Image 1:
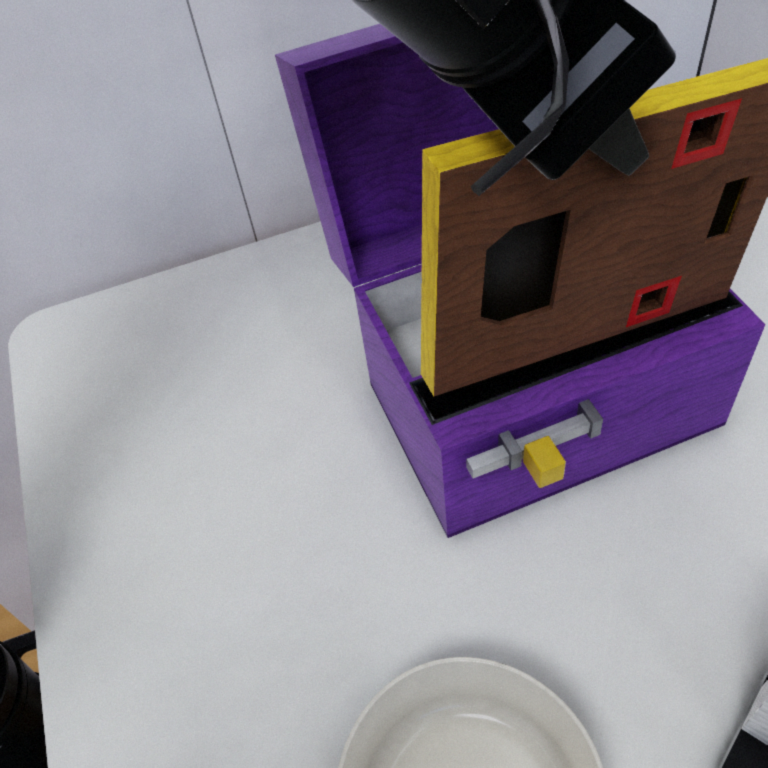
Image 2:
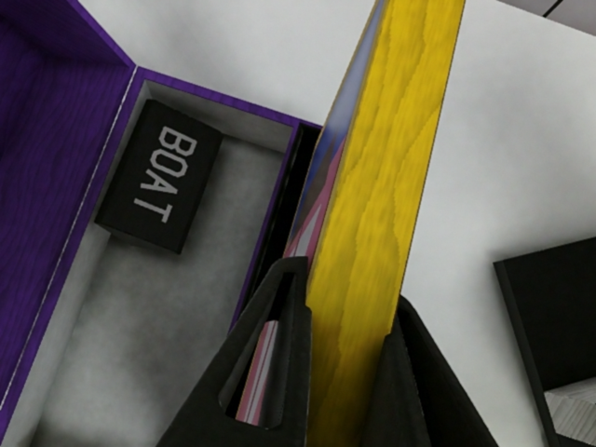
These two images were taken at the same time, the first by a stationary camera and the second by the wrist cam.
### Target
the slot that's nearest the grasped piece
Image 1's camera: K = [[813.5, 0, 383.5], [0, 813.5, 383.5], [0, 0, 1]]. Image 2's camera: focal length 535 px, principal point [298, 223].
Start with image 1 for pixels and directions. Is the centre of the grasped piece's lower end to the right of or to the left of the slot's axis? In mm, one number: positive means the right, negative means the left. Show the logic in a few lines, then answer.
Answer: Leading end at [578, 334], slot at [577, 343]
Gap along the axis ≈ 12.5 mm
Pushed straight in, it lands at [576, 350]
Its miss has a component of 0.2 px to the left
Scale that way ≈ 1.95 px/mm
Offset = 0.2 / 1.95 = 0.1 mm
Answer: -0.1
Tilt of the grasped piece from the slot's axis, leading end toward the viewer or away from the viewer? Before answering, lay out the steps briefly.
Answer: If it were straight, the grasped piece would be seen about 42° from end-on
It's seen about 44° from end-on
Its back end leans 44 - 42 = 2° away from the viewer, so its leading end points toward the viewer
Answer: toward
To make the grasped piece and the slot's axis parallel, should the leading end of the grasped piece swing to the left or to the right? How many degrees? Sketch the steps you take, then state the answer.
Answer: Leading end at [578, 334]
50 mm back along its center line: [595, 261]
If it were straight, that would be at [588, 263]
The difference has a component of 6.4 px to the right
At about 2.21 px/mm, that's 6.4 / 2.21 = 2.9 mm
Its back end leans asin(2.9 / 50) = 3° that way, so its leading end points to the left
Answer: right, 3°
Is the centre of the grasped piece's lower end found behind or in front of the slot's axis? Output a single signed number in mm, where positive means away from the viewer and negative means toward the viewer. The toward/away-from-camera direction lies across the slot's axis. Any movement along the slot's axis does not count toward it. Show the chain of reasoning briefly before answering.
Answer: Leading end at [578, 334], slot at [577, 343]
Gap along the axis ≈ 12.5 mm
Pushed straight in, it lands at [576, 350]
Its miss has a component of 7.7 px toward the viewer
Scale that way ≈ 1.43 px/mm
Offset = 7.7 / 1.43 = 5.4 mm
Answer: -5.4
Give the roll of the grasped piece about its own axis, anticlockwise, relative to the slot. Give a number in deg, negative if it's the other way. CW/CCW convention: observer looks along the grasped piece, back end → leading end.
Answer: +1
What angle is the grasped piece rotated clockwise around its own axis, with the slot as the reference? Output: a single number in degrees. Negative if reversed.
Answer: -1
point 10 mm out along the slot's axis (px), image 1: [579, 330]
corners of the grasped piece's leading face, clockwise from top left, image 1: [420, 374], [708, 279], [726, 298], [433, 397]
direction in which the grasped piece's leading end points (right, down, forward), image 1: [0.03, 0.64, 0.77]
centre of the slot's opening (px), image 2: [271, 320]
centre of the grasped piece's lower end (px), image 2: [281, 330]
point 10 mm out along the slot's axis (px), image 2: [273, 320]
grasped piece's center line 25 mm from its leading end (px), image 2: [288, 326]
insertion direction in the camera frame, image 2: [-0.11, 0.19, 0.98]
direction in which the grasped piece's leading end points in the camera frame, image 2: [-0.13, 0.25, 0.96]
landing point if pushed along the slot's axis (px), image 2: [279, 330]
